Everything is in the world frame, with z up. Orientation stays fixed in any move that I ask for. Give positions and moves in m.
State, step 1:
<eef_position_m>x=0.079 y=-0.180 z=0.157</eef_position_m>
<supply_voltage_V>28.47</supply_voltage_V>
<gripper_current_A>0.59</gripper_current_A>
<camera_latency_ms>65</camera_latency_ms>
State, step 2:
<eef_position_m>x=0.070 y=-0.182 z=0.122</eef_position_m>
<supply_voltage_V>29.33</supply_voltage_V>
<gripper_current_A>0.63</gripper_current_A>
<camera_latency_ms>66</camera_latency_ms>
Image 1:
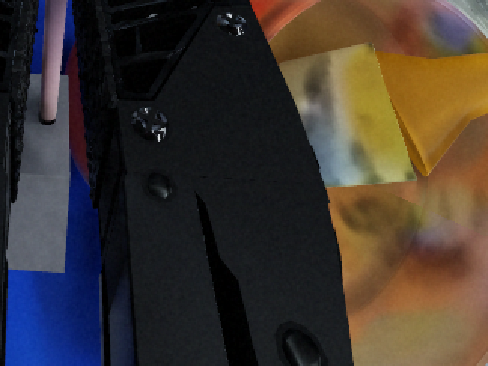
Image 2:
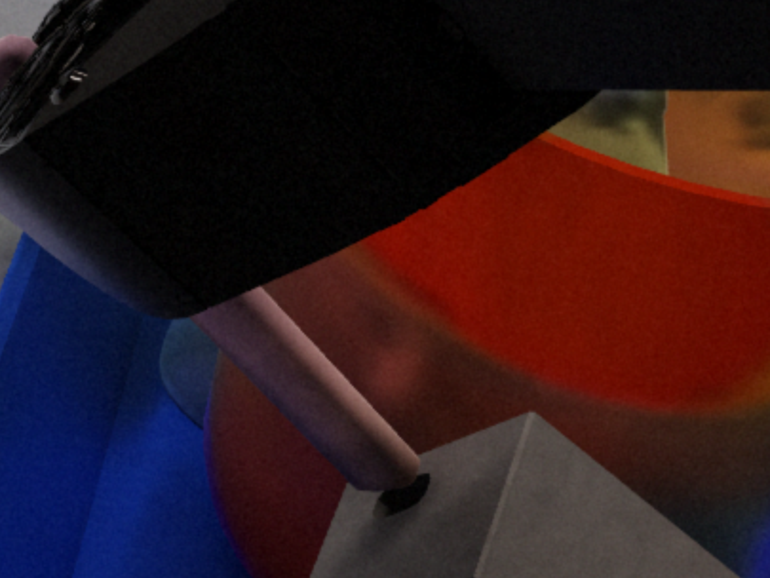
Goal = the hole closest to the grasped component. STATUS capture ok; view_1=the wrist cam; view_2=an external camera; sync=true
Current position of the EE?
x=0.070 y=-0.182 z=0.122
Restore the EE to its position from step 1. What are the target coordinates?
x=0.079 y=-0.180 z=0.157
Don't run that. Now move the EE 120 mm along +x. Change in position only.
x=0.120 y=0.000 z=0.000
